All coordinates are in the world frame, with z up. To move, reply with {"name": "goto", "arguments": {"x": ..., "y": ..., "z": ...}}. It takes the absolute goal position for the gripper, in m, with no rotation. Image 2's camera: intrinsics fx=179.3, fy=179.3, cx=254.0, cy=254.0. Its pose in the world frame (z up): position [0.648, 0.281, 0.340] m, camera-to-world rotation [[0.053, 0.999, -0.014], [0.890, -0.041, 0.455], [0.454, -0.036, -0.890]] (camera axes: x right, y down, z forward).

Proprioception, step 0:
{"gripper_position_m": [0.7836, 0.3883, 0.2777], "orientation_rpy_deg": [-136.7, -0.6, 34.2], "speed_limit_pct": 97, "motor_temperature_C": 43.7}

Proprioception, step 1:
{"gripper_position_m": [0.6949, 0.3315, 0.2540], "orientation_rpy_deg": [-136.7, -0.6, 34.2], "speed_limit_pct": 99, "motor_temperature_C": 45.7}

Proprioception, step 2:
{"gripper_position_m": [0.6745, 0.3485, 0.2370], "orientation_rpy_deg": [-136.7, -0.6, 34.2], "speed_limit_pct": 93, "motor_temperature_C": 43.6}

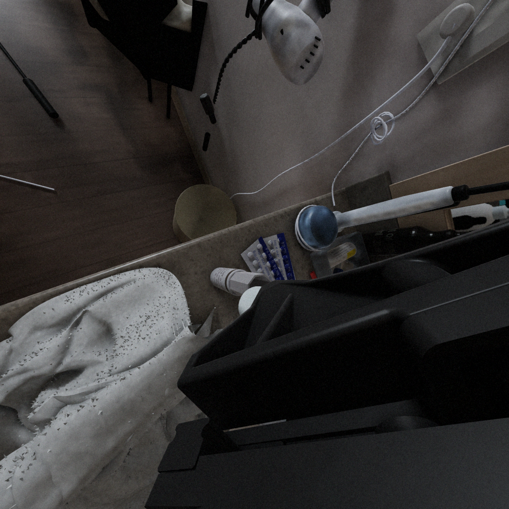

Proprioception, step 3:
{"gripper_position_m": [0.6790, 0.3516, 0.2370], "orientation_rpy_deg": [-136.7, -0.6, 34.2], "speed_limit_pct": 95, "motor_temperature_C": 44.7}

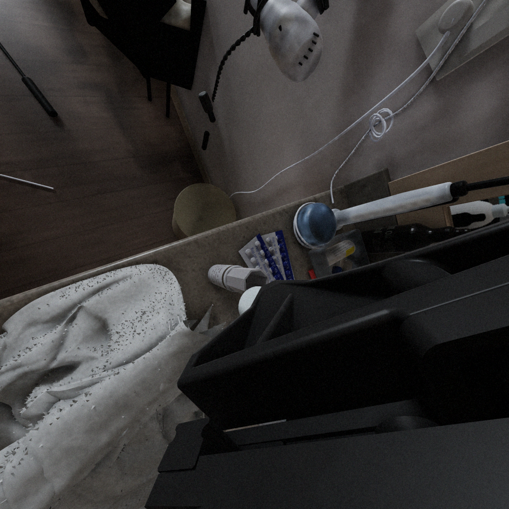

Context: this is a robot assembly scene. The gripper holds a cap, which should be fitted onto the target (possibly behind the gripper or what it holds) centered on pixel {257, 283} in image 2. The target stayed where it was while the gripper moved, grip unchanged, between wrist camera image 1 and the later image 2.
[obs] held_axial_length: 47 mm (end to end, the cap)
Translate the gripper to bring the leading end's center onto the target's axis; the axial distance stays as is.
{"name": "goto", "arguments": {"x": 0.6631, "y": 0.3564, "z": 0.2370}}
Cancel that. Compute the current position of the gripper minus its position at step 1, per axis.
[-0.0159, 0.0201, -0.0170]
